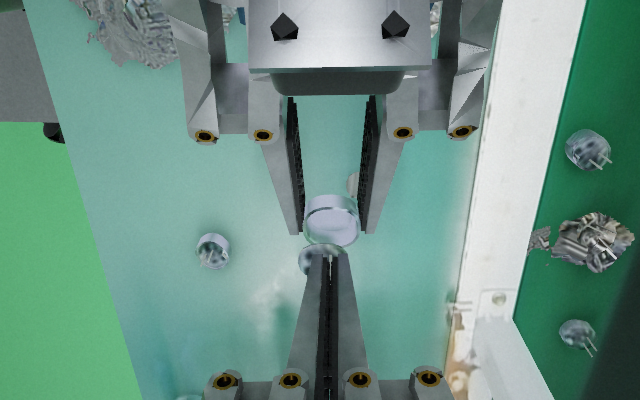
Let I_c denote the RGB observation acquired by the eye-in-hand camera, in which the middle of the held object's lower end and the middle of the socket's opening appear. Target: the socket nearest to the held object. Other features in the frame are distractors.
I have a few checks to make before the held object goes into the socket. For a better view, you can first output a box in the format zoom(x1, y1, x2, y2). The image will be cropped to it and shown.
zoom(280, 190, 410, 320)
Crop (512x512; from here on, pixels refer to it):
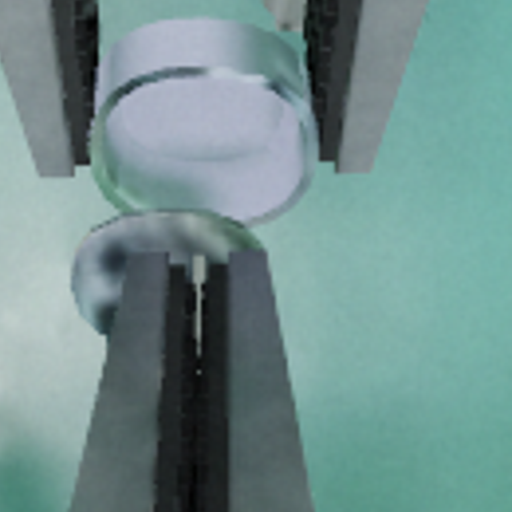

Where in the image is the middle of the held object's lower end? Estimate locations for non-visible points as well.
(170, 277)

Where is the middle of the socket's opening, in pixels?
(204, 150)

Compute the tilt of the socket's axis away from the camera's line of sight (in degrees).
32

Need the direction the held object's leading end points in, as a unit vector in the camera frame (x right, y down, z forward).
[0.03, -0.47, 0.88]

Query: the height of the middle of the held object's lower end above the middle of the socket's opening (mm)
3

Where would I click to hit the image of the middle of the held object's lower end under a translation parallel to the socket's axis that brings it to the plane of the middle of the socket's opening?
(170, 261)

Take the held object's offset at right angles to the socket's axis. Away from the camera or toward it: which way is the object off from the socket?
away
